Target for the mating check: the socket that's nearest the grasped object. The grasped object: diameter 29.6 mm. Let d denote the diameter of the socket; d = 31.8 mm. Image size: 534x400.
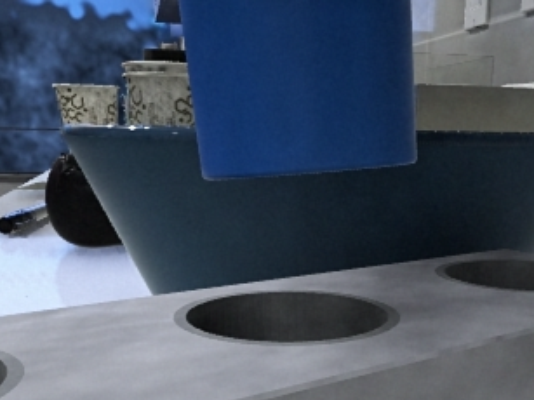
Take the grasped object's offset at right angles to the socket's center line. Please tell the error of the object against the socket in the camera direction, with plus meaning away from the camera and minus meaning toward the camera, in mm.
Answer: -6.0 mm
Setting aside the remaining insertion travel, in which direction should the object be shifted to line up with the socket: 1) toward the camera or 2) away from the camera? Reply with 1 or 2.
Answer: 2
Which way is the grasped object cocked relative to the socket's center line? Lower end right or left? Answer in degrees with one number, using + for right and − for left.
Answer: 5
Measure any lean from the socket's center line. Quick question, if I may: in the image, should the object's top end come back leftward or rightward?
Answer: It should come back 5° rightward.
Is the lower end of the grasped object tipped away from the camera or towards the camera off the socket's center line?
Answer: towards
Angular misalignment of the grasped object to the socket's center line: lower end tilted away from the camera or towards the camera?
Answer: towards
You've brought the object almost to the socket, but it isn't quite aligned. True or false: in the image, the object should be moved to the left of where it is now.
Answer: True
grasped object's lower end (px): (310, 171)
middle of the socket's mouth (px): (288, 313)
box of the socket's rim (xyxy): [185, 291, 388, 341]
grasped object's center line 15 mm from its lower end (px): (299, 51)
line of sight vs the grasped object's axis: 89°
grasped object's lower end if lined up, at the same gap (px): (286, 168)
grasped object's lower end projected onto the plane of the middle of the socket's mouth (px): (309, 323)
